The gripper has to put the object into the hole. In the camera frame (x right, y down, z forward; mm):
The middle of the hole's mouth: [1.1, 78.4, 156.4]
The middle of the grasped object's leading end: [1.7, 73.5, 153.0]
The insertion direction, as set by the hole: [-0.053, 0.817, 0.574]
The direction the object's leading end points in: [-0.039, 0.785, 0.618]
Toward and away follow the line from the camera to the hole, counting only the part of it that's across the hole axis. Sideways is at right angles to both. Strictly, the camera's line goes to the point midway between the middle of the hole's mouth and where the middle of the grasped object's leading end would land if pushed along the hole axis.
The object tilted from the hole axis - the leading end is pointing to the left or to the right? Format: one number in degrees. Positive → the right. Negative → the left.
0
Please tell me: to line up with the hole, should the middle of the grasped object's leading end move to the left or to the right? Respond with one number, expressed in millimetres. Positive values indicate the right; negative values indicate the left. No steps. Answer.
-0.3
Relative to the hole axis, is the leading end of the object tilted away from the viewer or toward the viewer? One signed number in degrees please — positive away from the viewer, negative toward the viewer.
3
